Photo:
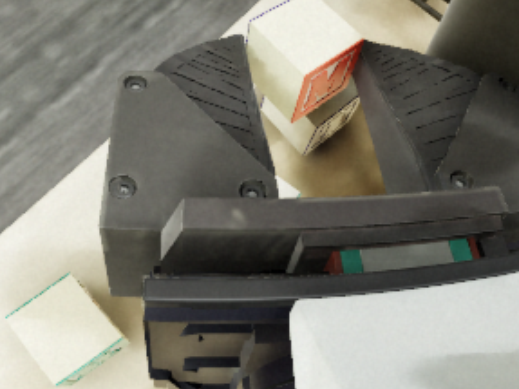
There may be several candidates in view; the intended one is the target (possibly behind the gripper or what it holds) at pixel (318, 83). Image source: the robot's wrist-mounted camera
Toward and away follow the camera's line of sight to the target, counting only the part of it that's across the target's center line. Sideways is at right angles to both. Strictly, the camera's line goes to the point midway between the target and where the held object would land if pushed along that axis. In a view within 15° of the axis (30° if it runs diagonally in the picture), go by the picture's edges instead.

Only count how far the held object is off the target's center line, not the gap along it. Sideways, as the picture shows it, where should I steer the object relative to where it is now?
Further right
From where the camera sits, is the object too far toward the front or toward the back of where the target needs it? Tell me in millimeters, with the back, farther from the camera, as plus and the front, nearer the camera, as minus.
-9 mm
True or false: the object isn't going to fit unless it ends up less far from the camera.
False
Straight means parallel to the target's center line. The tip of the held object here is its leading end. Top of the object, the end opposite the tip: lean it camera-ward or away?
Camera-ward
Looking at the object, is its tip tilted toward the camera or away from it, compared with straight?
toward
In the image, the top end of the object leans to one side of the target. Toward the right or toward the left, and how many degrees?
Toward the left, 3°
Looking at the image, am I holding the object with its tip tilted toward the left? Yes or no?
No
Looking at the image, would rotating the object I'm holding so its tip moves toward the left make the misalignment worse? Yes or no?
No
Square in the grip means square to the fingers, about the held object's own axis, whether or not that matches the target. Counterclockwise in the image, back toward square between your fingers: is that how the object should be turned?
No
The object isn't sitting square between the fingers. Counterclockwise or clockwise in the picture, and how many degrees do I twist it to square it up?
Clockwise, 35°
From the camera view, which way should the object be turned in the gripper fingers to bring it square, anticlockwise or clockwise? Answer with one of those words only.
clockwise
